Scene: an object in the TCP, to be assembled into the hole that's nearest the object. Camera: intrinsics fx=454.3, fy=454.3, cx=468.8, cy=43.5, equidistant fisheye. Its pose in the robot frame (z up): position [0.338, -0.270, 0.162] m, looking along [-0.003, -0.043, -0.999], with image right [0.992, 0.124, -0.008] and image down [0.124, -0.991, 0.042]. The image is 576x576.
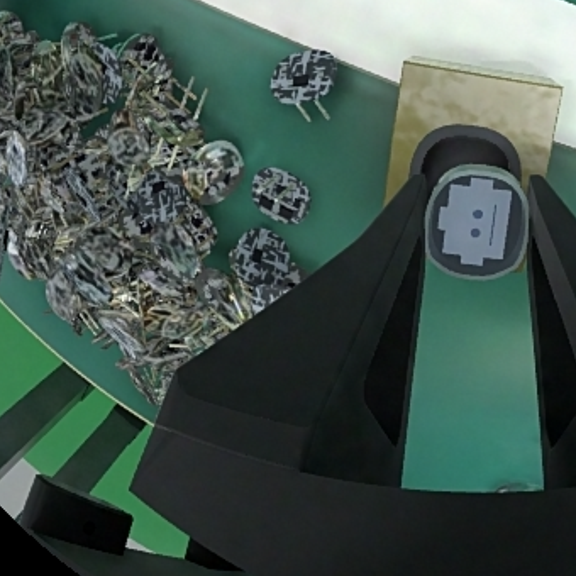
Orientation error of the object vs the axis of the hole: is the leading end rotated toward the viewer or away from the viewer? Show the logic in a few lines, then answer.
If it were straight, the object would be seen about 24° from end-on
It's seen about 16° from end-on
Its tail end leans 24 - 16 = 8° toward the viewer, so its leading end points away from the viewer
=> Away
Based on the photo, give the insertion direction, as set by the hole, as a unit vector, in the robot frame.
[0.00, 0.00, -1.00]
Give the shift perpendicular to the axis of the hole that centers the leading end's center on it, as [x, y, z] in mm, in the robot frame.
[-3.7, -0.5, 0.0]
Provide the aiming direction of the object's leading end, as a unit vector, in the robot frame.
[0.03, -0.14, -0.99]
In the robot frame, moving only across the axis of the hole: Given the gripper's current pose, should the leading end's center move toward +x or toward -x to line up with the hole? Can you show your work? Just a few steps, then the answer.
Move to the right ≈ -3.8 mm, along [0.99, 0.11, 0.00]
Move away from the viewer ≈ 0.1 mm, along [0.11, -0.99, 0.00]
x: -3.8 × 0.99 + 0.1 × 0.11 = -3.8 mm
=> -x
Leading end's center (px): [476, 216]
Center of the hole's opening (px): [464, 185]
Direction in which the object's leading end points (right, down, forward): [0.02, 0.10, 0.99]
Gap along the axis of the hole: 24.1 mm
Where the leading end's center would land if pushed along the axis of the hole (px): [476, 185]
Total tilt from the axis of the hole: 8 deg
